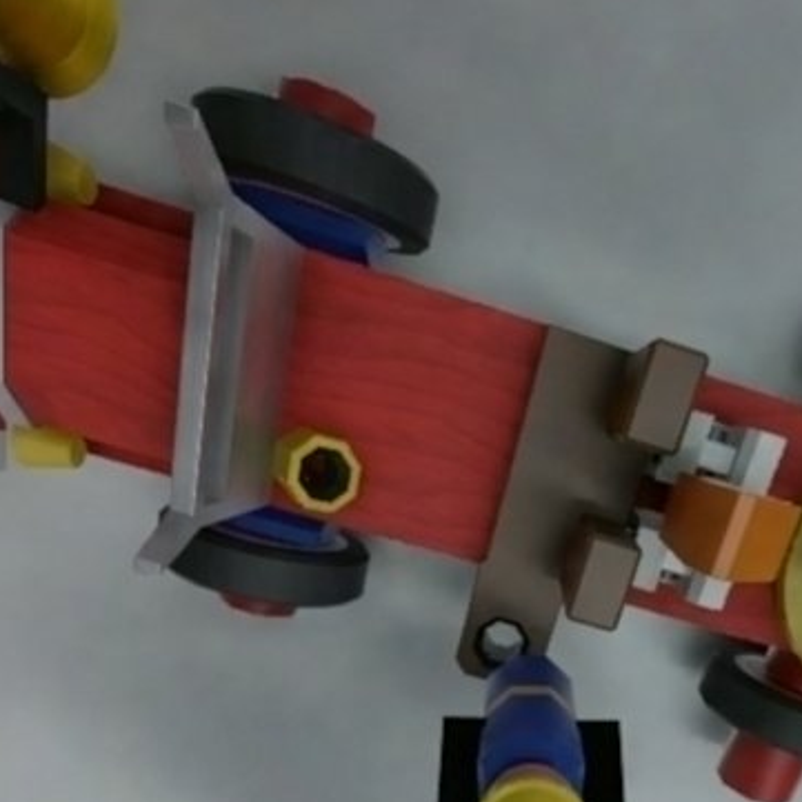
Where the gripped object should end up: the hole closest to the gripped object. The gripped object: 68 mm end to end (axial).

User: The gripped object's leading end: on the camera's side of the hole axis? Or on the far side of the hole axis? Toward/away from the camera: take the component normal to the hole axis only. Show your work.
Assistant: Leading end at (528, 663), hole at (501, 645)
Gap along the axis ≈ 4.4 mm
Pushed straight in, it lands at (529, 657)
Its miss has a component of 9.1 px away from the camera
Scale that way ≈ 4.4 px/mm
Offset = 9.1 / 4.4 = 2.1 mm
Final answer: Far side
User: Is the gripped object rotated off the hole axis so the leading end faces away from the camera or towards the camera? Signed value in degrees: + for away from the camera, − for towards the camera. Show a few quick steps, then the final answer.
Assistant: If it were straight, the gripped object would be seen about 18° from end-on
It's seen about 22° from end-on
Its back end leans 22 - 18 = 4° away from the camera, so its leading end points towards the camera
Final answer: -4
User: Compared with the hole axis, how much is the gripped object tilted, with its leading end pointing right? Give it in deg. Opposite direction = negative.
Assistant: -1
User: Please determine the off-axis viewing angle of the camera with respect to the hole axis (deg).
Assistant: 17°
